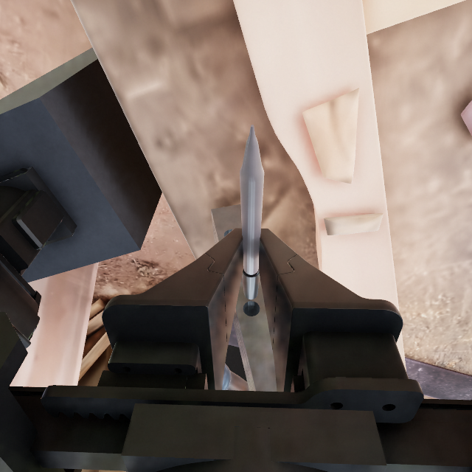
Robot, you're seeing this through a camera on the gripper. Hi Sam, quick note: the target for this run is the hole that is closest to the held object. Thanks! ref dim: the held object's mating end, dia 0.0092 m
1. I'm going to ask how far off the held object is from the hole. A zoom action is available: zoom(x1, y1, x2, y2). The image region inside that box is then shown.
zoom(190, 240, 290, 340)
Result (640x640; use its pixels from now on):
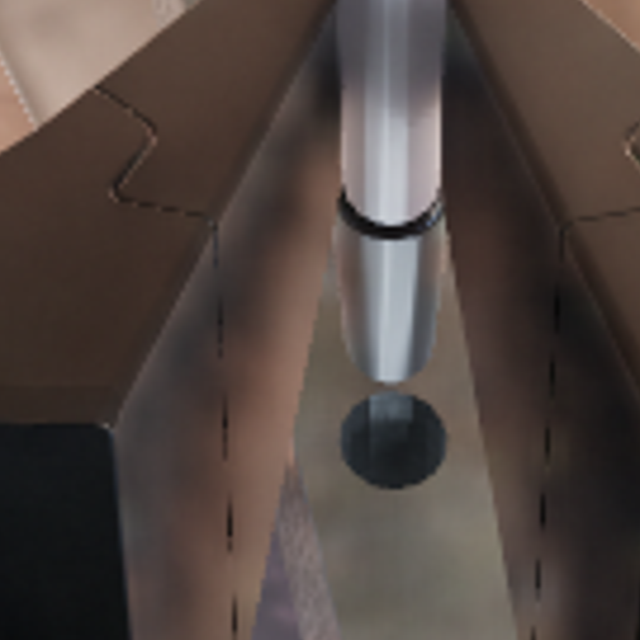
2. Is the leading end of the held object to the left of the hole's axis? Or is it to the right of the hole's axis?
Left
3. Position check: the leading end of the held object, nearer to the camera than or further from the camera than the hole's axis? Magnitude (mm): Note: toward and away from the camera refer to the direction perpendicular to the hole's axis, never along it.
Further, 5.7 mm
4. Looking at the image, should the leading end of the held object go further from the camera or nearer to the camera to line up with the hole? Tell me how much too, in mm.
Nearer, 5.7 mm
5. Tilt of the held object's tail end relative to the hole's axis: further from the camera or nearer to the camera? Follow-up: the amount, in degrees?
Nearer, 12.6°
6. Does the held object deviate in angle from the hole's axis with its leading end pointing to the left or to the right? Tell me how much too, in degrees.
Right, 0.4°
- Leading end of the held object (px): [389, 344]
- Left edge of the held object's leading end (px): [345, 342]
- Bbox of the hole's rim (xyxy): [338, 391, 448, 489]
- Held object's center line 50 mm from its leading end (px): [391, 148]
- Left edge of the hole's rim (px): [338, 437]
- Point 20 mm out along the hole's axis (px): [397, 335]
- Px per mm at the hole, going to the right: 10.5
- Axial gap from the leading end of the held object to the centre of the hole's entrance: 8.3 mm
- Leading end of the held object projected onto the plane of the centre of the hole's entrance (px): [388, 386]
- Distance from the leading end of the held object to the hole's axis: 5.8 mm
